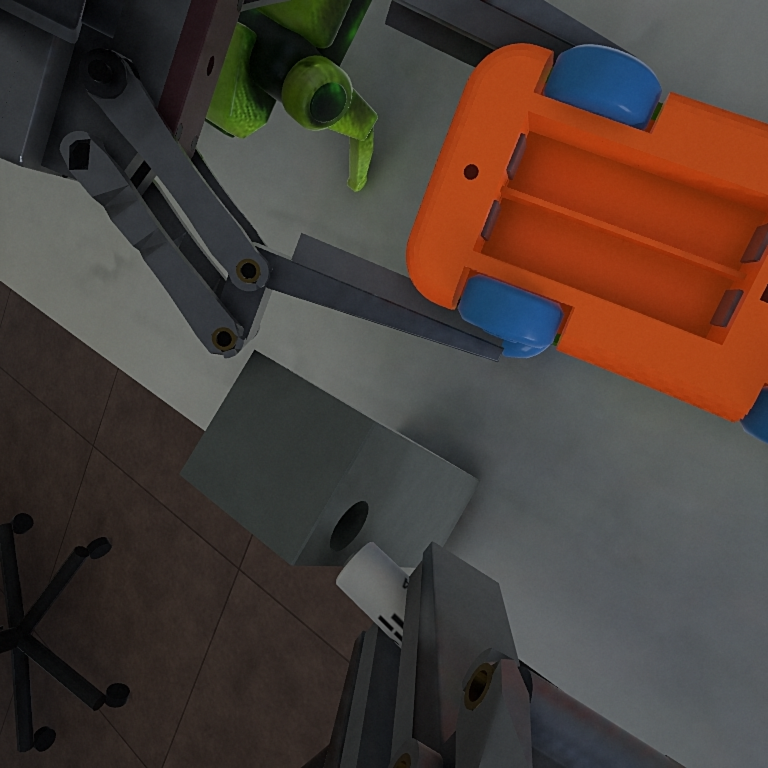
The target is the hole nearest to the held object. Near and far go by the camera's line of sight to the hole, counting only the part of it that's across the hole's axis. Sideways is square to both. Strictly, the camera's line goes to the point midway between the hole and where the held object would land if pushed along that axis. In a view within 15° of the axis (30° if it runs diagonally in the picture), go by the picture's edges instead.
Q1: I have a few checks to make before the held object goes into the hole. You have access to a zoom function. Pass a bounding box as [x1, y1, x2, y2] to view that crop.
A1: [280, 490, 440, 650]
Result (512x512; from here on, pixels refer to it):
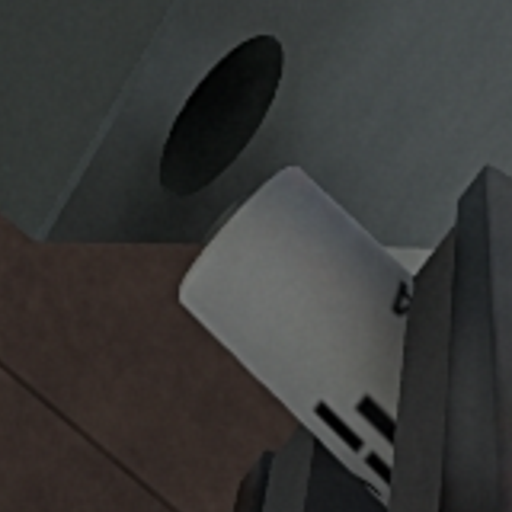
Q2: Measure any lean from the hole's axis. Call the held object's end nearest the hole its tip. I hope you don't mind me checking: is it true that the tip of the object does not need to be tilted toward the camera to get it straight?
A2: Yes
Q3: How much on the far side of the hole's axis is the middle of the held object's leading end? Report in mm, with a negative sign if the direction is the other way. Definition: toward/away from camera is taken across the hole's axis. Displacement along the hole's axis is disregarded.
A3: 4
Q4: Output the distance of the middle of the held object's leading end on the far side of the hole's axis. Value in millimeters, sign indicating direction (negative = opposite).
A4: 4
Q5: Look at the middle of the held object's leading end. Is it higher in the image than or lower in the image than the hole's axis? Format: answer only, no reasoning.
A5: lower
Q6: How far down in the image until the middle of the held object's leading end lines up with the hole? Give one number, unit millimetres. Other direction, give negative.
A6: -6
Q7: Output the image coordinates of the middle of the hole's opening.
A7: (223,116)
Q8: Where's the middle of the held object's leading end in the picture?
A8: (224,218)
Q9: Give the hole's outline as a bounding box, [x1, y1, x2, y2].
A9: [159, 34, 283, 197]
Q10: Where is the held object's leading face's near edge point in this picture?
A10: (211,214)
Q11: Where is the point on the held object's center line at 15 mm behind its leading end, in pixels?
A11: (361,350)
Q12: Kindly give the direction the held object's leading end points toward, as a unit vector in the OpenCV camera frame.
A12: [-0.74, -0.61, 0.28]
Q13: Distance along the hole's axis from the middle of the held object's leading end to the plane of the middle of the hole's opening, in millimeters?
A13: 4 mm
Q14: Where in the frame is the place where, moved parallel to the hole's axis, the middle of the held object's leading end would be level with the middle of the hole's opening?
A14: (192,193)
